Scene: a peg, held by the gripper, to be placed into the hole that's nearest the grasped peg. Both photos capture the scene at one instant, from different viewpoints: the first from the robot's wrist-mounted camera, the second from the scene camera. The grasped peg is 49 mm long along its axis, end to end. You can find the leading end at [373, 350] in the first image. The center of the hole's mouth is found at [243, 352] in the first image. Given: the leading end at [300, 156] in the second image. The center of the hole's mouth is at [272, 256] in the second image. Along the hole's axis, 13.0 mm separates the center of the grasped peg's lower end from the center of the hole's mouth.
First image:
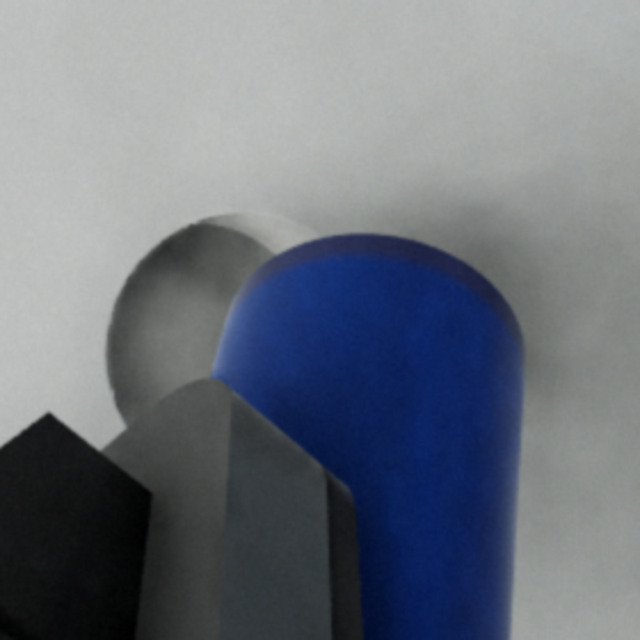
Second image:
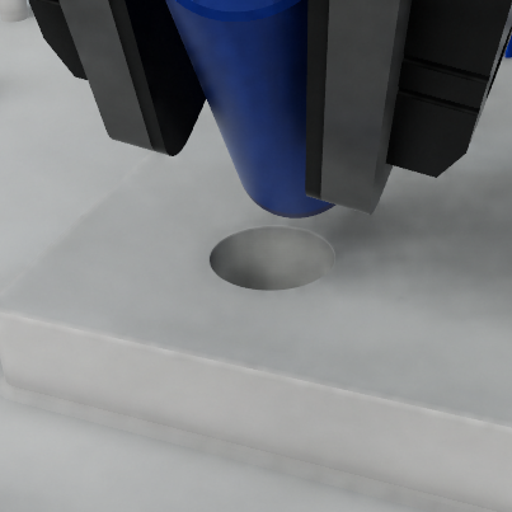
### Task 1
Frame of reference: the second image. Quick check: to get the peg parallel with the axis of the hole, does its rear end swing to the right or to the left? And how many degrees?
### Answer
6° right
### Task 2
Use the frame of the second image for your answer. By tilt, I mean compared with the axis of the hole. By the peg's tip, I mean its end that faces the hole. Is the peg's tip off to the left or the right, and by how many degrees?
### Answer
The right, 6°
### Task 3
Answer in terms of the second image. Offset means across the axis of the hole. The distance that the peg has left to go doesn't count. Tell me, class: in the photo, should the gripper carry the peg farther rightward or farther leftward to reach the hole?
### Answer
It should carry it farther leftward.
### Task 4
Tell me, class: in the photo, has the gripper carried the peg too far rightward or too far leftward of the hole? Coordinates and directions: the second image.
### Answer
It has carried it too far rightward.
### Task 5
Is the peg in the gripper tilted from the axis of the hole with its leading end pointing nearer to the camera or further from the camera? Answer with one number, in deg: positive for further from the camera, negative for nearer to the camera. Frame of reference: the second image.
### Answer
44
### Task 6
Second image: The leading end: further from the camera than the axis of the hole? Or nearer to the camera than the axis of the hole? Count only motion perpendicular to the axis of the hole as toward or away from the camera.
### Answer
further
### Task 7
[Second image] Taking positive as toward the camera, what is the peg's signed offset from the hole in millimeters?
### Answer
-2.0 mm
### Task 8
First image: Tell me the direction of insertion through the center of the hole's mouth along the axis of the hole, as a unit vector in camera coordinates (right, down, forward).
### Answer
[-0.23, -0.10, 0.97]
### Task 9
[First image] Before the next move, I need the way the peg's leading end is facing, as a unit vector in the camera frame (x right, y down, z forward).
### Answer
[0.17, -0.69, 0.71]
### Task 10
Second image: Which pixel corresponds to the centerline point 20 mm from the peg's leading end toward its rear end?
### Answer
[284, 85]
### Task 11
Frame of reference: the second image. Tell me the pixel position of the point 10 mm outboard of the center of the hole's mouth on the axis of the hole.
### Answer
[272, 186]
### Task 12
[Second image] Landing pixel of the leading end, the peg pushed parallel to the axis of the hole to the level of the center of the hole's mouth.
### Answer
[297, 248]
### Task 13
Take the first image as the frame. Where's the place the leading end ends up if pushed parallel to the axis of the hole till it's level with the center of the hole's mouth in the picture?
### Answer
[306, 341]
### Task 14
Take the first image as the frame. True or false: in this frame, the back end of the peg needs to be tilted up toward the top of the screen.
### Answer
True
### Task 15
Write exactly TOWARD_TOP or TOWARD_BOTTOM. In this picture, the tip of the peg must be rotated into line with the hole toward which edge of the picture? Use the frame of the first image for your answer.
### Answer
TOWARD_BOTTOM
